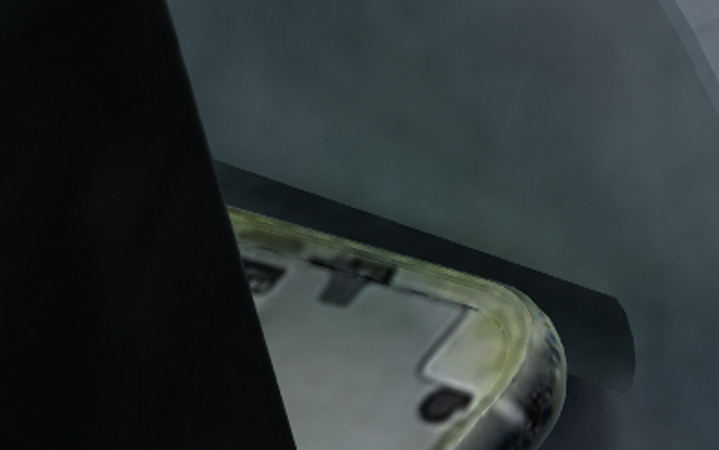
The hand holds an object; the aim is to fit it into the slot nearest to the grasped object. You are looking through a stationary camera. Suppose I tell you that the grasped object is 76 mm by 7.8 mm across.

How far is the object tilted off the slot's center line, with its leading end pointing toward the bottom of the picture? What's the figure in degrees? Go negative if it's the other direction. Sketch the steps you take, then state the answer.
Leading end at [309, 241]
10 mm back along its center line: [245, 311]
If it were straight, that would be at [230, 281]
The difference has a component of 33.3 px toward the bottom of the picture
At about 10.65 px/mm, that's 33.3 / 10.65 = 3.1 mm
Its back end leans asin(3.1 / 10) = 18° that way, so its leading end points toward the top of the picture
Final answer: -18
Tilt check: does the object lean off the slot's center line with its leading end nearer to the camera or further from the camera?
nearer
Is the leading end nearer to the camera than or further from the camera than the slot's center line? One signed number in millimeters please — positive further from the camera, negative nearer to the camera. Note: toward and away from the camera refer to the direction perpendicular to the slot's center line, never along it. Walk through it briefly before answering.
Leading end at [309, 241], slot at [343, 247]
Gap along the axis ≈ 2.7 mm
Pushed straight in, it lands at [330, 231]
Its miss has a component of 3.4 px further from the camera
Scale that way ≈ 5.92 px/mm
Offset = 3.4 / 5.92 = 0.6 mm
Final answer: 0.6
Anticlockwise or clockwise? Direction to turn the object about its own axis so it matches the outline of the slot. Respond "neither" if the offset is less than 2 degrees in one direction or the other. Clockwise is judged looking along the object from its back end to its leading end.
neither
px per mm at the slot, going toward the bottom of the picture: 10.5
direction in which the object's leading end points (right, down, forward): [0.58, -0.65, 0.49]
